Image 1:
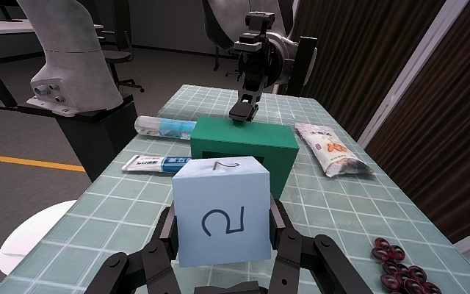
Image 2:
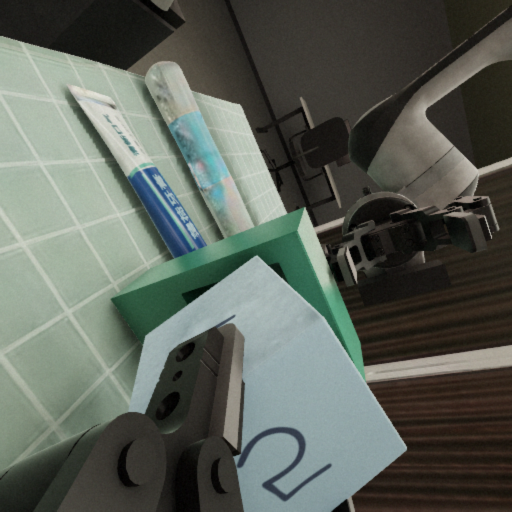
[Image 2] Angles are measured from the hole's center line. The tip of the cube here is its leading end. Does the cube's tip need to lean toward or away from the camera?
It needs to lean toward the camera.
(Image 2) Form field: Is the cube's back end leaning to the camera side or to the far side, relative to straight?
The back end leans 20° to the camera side.
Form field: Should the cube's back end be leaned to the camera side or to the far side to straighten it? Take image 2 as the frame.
The back end should be leaned 20° to the far side.
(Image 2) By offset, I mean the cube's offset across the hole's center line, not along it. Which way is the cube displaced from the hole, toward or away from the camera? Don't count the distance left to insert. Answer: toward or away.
toward
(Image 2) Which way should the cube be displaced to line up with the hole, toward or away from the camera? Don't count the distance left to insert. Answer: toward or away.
away
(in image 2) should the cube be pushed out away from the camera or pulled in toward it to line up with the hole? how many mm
pushed out away from the camera, 8 mm
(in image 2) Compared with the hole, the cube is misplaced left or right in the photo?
Left
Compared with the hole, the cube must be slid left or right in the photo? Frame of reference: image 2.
Right
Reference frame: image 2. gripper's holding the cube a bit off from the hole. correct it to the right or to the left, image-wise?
to the right
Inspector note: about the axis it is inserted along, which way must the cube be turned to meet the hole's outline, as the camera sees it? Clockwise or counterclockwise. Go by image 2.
clockwise
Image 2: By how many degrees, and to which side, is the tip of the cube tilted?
24° to the left
